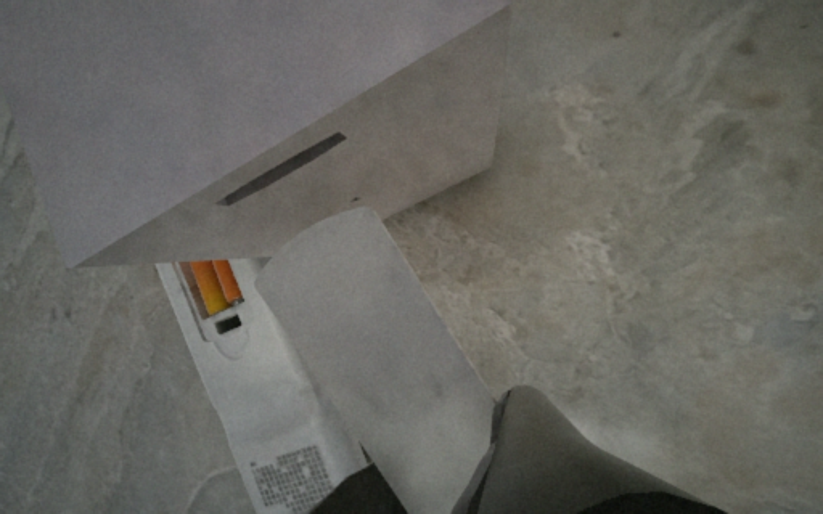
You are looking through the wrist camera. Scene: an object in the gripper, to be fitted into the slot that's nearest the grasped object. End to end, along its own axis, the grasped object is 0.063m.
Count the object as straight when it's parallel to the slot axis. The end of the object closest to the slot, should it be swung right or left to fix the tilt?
It should be swung right.
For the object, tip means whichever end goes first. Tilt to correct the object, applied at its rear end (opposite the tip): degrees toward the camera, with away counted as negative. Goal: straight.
3.7°
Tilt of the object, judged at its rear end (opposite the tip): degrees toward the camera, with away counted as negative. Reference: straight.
-3.7°
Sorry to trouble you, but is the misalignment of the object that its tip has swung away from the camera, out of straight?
No
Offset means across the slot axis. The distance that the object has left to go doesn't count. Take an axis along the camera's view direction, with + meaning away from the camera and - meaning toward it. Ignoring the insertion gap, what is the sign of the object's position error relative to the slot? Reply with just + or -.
-
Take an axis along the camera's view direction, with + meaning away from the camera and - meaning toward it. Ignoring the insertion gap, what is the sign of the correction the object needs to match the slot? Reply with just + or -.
+
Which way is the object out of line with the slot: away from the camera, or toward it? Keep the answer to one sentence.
It is out of line toward the camera.
